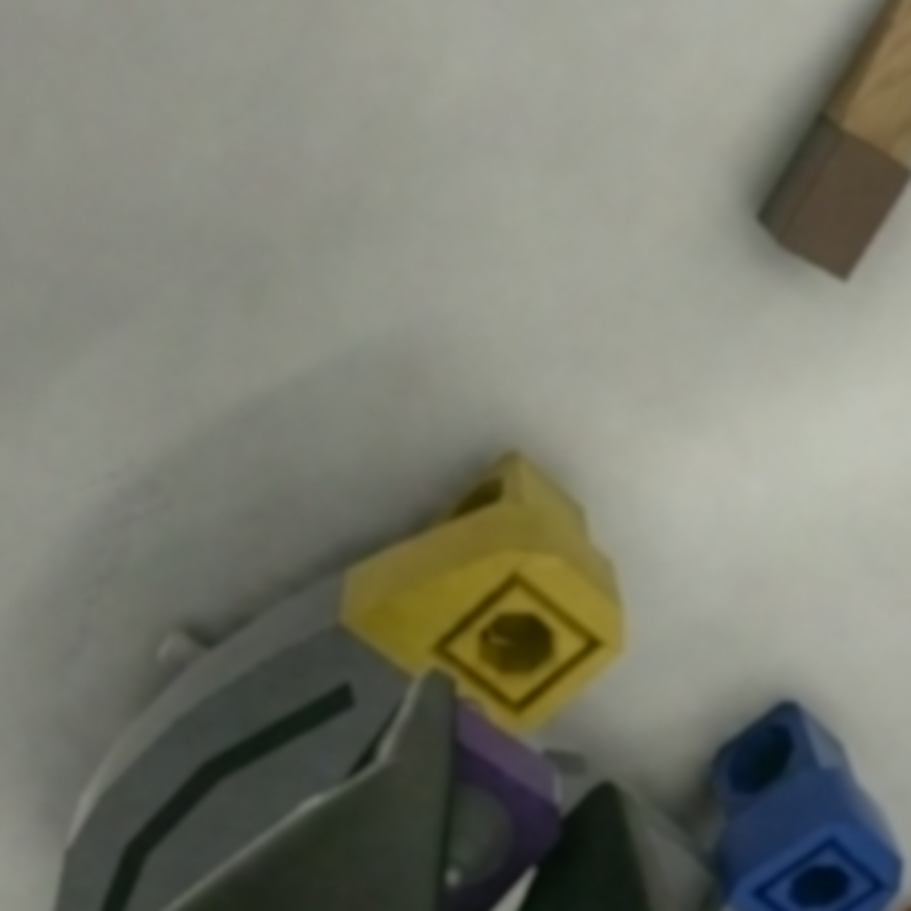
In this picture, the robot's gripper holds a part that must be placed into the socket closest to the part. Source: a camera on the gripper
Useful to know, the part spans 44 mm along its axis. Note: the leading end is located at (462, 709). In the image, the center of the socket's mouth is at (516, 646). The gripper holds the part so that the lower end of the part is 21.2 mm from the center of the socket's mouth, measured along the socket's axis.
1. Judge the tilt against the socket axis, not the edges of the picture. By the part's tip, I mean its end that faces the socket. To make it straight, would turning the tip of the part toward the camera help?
Yes
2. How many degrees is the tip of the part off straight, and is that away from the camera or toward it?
12°, away from the camera
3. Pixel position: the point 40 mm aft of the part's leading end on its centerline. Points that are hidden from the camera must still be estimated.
(450, 861)
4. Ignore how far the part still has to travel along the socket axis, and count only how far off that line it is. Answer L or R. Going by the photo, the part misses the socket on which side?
L
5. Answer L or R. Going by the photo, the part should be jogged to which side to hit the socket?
R
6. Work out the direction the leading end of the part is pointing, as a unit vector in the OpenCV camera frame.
[0.03, -0.44, 0.90]
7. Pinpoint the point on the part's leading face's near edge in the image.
(461, 689)
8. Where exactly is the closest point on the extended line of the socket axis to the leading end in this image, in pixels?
(523, 730)
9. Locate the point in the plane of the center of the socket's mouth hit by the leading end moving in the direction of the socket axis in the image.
(460, 627)
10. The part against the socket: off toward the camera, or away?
toward the camera
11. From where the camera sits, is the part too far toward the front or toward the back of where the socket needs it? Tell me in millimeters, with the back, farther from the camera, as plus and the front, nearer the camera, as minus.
-4.2 mm
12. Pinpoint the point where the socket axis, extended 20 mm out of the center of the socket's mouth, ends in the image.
(522, 725)
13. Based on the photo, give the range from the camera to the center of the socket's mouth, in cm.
19.8 cm
